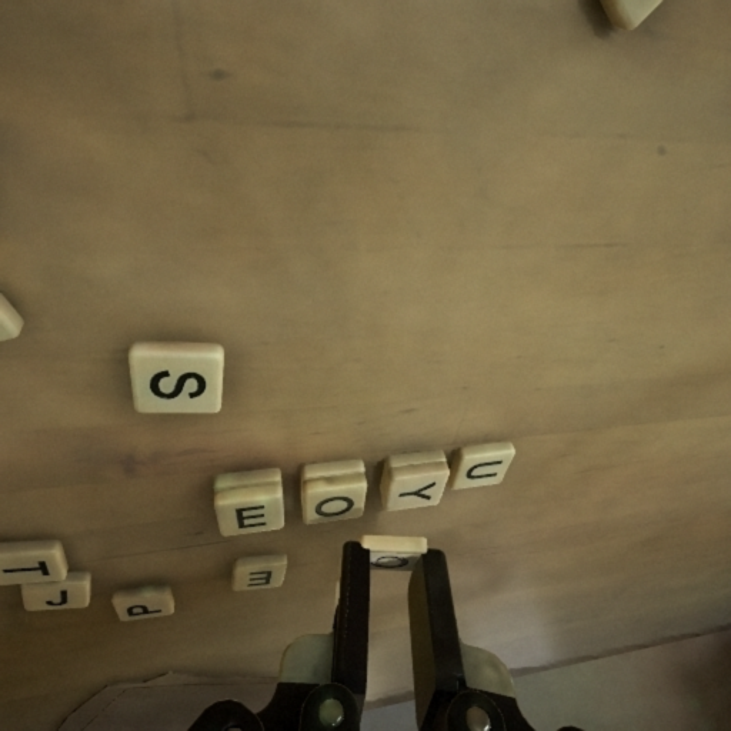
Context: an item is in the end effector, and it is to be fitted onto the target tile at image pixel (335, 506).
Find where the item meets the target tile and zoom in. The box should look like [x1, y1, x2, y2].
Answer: [280, 380, 530, 630]
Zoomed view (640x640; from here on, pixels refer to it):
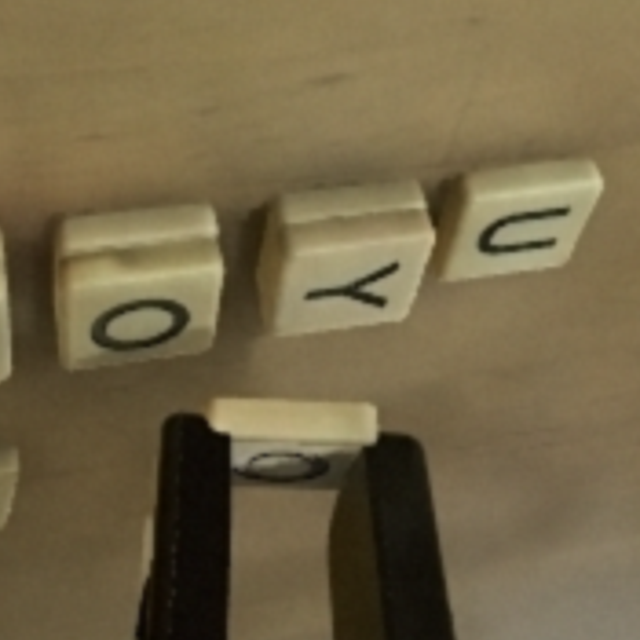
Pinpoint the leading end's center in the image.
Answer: (282, 427)
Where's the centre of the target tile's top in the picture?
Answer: (141, 323)
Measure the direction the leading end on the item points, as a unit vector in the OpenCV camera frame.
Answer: [0.02, -0.79, 0.61]
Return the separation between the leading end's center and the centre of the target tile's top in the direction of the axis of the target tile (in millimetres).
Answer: 13.5
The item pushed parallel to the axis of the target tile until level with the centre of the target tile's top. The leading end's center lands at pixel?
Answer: (256, 322)
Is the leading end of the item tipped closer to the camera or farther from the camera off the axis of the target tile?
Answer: closer
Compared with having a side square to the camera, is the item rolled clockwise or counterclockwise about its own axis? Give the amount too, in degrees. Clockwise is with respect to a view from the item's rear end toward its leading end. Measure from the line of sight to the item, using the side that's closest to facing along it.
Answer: 6° clockwise
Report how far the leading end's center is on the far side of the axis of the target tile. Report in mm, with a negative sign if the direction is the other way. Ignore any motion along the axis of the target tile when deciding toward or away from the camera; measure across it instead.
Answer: 6.1
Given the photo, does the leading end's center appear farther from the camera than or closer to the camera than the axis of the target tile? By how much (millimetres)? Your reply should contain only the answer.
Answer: 6.1 mm farther
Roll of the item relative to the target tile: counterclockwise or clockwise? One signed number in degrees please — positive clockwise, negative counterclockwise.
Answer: -2
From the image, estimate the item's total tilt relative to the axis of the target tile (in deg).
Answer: 15
